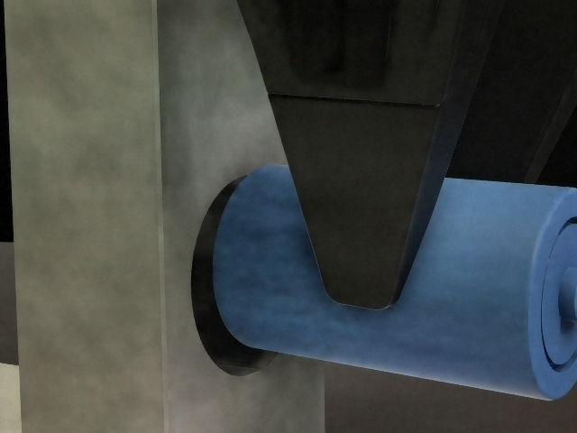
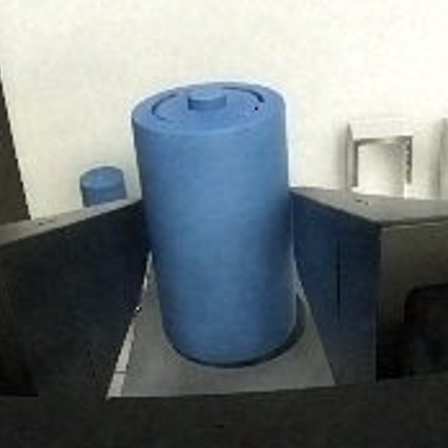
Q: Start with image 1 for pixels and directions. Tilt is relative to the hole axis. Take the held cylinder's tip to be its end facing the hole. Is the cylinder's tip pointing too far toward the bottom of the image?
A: No
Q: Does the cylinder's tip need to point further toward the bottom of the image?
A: Yes
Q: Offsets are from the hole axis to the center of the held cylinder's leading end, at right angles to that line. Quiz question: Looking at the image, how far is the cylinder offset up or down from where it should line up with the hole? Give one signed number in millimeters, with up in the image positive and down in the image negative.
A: +4 mm
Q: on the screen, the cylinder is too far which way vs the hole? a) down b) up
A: b
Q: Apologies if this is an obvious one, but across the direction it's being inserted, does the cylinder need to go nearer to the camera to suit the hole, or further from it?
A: nearer
